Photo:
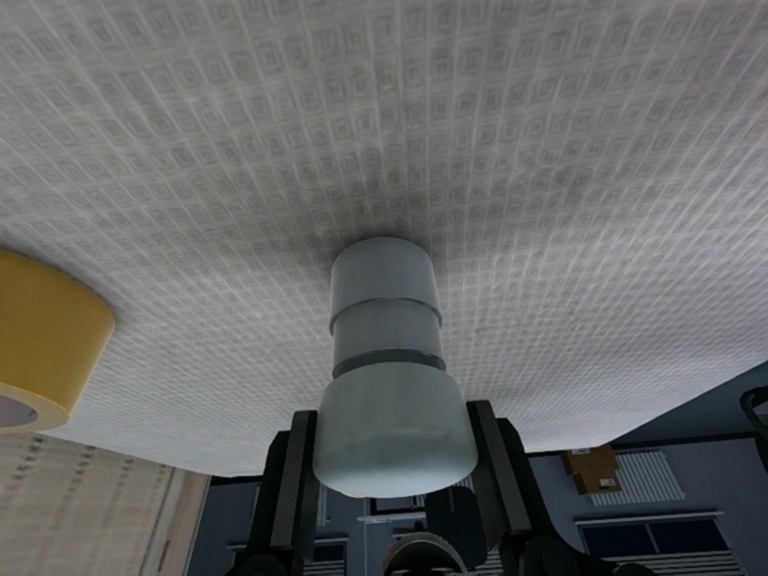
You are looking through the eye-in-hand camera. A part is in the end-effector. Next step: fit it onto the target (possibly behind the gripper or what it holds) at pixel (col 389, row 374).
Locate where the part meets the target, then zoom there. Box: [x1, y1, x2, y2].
[280, 280, 510, 510]
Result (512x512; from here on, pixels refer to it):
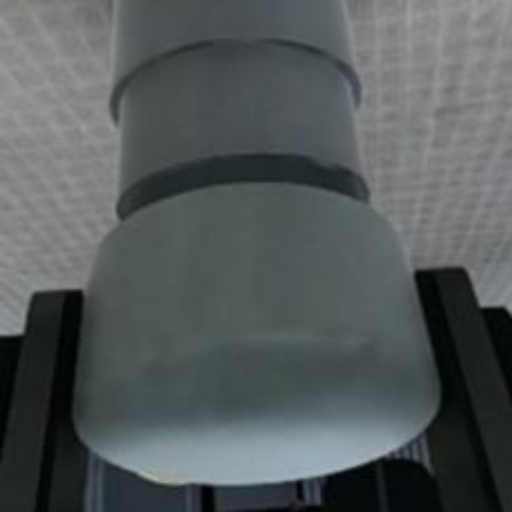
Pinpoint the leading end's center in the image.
[248, 277]
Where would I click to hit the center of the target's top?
[243, 210]
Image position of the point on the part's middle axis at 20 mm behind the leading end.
[257, 407]
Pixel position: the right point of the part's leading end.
[406, 266]
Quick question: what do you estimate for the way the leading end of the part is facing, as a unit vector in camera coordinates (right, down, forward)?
[-0.05, -0.66, 0.75]
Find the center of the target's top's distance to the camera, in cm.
13.6 cm
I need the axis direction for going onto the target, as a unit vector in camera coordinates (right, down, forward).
[-0.06, -0.80, 0.60]
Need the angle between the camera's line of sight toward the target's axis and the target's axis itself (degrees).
68°
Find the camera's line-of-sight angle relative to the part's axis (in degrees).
61°
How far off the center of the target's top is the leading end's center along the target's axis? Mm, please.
13.4 mm
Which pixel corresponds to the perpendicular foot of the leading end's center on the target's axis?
[248, 286]
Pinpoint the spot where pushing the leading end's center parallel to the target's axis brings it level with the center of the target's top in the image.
[242, 199]
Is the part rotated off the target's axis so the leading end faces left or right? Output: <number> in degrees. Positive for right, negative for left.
0
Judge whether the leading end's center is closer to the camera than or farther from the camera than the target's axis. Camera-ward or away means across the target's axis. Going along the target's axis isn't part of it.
closer
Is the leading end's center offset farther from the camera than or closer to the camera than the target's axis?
closer
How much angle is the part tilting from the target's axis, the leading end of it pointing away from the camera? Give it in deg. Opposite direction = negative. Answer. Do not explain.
12
